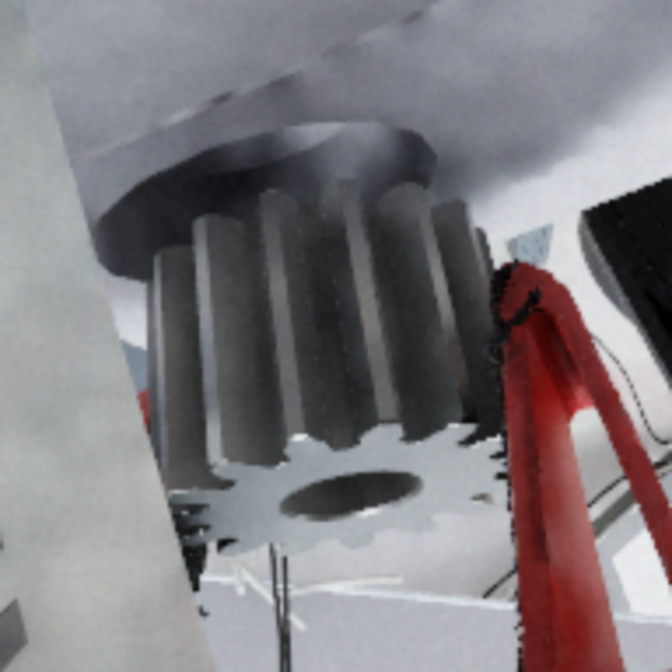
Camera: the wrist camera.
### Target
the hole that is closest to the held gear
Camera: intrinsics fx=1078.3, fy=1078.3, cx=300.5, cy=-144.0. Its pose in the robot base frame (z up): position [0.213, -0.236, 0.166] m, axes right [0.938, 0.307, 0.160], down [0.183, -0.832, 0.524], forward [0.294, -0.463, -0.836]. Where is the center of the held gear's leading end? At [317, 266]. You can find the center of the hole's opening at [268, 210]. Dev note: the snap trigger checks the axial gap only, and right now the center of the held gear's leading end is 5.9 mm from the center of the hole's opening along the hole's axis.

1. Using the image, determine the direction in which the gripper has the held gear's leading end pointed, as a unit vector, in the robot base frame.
[-0.04, 0.20, -0.98]
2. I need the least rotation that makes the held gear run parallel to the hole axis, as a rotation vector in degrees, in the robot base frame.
[3, 8, 2]
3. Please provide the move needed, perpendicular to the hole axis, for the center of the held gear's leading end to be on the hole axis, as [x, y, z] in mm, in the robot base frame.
[-6.4, 3.7, 2.2]
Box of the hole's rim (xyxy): [92, 121, 435, 285]
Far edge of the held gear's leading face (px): [330, 334]
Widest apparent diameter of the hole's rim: 355 px
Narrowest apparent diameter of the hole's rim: 136 px
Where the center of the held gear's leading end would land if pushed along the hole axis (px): [305, 221]
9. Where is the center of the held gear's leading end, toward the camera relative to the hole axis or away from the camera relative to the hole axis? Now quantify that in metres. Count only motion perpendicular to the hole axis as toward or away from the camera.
Away, 0.0065 m
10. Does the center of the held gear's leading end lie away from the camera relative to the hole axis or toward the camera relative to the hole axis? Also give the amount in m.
Away, 0.0065 m
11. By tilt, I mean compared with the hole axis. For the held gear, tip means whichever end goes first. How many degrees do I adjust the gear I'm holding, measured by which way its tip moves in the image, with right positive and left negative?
-6°
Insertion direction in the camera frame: [-0.25, -0.74, 0.62]
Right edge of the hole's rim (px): [437, 163]
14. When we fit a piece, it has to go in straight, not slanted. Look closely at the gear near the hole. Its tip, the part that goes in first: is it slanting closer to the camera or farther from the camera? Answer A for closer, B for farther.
B
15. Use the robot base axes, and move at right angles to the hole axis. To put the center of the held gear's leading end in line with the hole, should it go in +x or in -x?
-x
